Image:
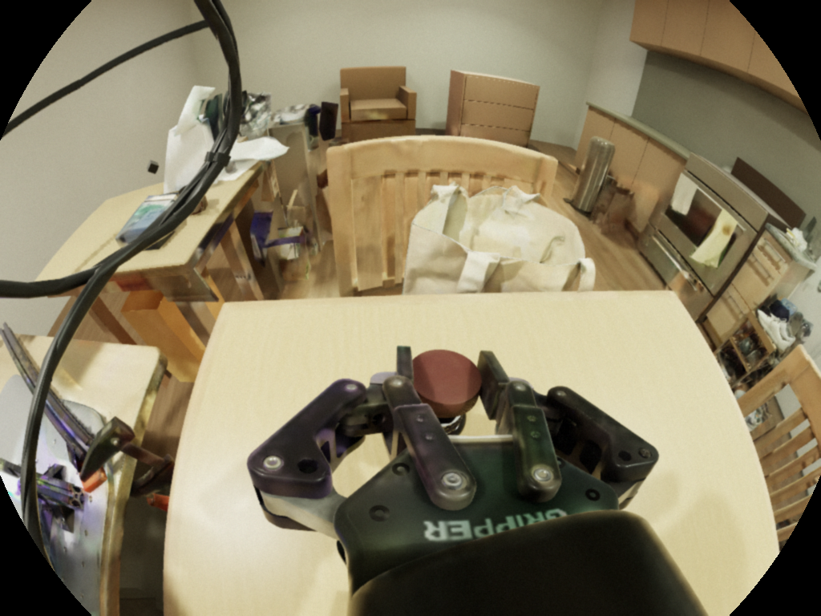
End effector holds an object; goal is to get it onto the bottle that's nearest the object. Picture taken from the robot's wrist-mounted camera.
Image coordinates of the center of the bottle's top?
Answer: (438, 402)

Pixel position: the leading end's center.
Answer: (442, 387)

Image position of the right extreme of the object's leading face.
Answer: (478, 396)

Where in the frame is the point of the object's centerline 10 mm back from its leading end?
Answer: (445, 375)

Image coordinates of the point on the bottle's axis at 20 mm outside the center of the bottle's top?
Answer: (442, 388)

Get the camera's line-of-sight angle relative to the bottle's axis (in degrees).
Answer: 25.4°

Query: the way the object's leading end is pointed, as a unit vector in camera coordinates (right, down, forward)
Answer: [-0.10, 0.82, 0.56]

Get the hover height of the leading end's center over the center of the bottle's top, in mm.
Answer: 36.2 mm

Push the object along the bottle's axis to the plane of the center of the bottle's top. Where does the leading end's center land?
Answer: (435, 412)

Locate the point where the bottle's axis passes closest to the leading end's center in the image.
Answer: (445, 375)

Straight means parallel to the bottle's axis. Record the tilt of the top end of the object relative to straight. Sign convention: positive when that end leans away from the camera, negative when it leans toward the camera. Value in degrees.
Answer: 13.7°

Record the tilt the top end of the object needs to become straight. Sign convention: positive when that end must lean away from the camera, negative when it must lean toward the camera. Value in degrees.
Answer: -13.7°

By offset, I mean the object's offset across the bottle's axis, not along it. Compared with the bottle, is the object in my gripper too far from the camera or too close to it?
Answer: It's too close to the camera.

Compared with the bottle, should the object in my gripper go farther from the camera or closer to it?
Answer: It should go farther from the camera.
